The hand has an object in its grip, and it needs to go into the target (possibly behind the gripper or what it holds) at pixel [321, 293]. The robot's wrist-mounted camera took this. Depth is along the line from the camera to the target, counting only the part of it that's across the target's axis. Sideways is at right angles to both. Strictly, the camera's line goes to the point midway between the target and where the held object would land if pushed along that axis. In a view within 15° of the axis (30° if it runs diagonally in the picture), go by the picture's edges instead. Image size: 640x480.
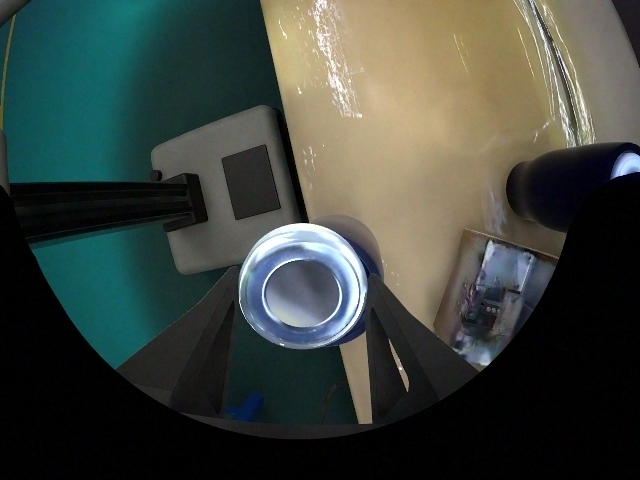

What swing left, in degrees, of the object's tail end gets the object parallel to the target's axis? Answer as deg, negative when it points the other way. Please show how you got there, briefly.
Leading end at [302, 283]
10 mm back along its center line: [302, 291]
If it were straight, that would be at [298, 289]
The difference has a component of 4.8 px right
At about 2.18 px/mm, that's 4.8 / 2.18 = 2.2 mm
Its tail end leans asin(2.2 / 10) = 13° that way, so its leading end points left
Answer: 13

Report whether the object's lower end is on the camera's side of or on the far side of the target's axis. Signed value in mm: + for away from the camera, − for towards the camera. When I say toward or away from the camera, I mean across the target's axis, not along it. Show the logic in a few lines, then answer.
Leading end at [302, 283], target at [321, 293]
Gap along the axis ≈ 28.9 mm
Pushed straight in, it lands at [311, 269]
Its miss has a component of 16.7 px towards the camera
Scale that way ≈ 1.63 px/mm
Offset = 16.7 / 1.63 = 10.2 mm
Answer: -10.2

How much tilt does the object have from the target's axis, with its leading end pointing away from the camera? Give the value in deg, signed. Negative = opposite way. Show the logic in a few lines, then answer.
Leading end at [302, 283]
10 mm back along its center line: [302, 291]
If it were straight, that would be at [298, 289]
The difference has a component of 0.1 px away from the camera
At about 2.02 px/mm, that's 0.1 / 2.02 = 0.0 mm
Its tail end leans asin(0.0 / 10) = 0° that way
Answer: 0

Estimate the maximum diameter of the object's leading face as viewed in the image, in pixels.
121 px

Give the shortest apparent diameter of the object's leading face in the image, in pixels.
111 px

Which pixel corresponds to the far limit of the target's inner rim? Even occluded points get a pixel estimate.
[299, 334]

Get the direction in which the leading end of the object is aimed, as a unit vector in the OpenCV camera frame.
[-0.06, -0.25, 0.97]

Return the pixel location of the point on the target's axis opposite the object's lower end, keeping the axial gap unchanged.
[314, 311]

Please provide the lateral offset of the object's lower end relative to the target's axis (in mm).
15.4 mm
